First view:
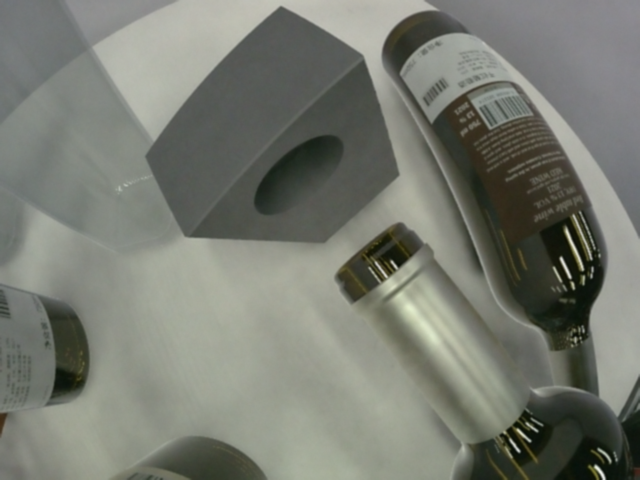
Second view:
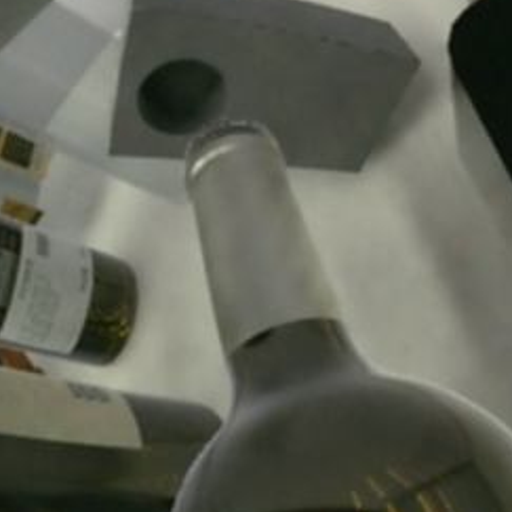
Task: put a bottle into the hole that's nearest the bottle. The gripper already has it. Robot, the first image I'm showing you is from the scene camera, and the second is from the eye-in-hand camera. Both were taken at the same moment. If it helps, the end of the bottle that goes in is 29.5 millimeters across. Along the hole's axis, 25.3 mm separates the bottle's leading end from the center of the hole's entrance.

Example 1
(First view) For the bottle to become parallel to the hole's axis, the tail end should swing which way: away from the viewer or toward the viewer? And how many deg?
toward, 1°

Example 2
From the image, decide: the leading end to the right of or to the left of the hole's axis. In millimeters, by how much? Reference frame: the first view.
right, 1.2 mm

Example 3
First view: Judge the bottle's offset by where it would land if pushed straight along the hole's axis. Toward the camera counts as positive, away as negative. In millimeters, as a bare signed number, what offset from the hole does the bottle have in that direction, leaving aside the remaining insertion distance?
-12.1

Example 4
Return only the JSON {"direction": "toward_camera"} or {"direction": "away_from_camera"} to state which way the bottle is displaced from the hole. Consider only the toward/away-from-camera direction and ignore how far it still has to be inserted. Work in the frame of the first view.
{"direction": "away_from_camera"}

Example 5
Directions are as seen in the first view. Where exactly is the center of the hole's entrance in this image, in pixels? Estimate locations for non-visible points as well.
(301, 177)

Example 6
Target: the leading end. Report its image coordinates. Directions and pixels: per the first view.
(366, 248)

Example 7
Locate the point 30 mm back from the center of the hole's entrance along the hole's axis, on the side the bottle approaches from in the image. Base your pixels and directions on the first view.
(371, 261)

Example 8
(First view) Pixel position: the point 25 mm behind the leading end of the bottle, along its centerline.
(419, 314)

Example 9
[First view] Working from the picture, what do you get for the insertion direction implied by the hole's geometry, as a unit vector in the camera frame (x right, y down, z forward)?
[-0.61, -0.76, 0.23]

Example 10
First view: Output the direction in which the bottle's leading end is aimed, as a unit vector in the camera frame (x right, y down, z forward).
[-0.61, -0.76, 0.21]

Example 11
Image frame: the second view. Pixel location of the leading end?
(228, 151)

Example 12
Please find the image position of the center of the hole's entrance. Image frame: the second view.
(182, 98)

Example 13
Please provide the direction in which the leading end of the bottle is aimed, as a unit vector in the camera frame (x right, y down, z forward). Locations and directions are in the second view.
[-0.34, -0.76, 0.55]

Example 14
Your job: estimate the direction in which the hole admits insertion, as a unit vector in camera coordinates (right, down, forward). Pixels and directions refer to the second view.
[-0.33, -0.76, 0.56]

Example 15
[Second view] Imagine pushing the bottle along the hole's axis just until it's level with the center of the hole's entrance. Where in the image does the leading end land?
(216, 103)

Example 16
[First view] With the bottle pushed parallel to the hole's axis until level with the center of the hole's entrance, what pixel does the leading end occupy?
(315, 187)
